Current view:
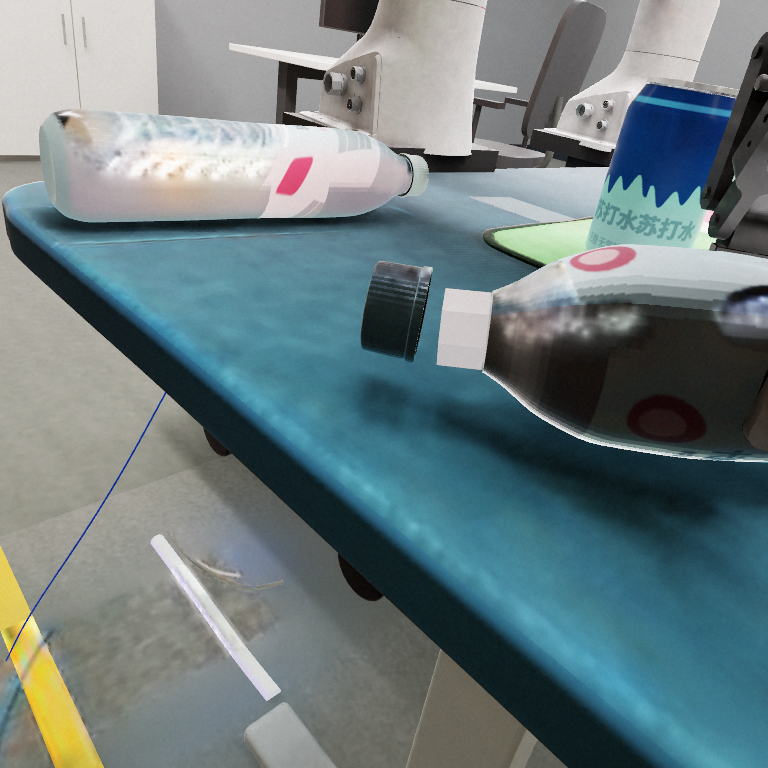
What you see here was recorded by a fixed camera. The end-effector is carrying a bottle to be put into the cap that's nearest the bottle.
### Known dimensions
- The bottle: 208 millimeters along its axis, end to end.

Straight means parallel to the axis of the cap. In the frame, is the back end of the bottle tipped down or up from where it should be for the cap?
up
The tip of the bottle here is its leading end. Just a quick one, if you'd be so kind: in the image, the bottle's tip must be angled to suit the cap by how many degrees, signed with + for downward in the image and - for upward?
-5°
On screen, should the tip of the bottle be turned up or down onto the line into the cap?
up
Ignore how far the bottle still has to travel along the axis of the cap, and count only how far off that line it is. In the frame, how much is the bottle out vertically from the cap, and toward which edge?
2.5 mm, toward the bottom edge
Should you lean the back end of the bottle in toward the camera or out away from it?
away
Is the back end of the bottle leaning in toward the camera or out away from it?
toward
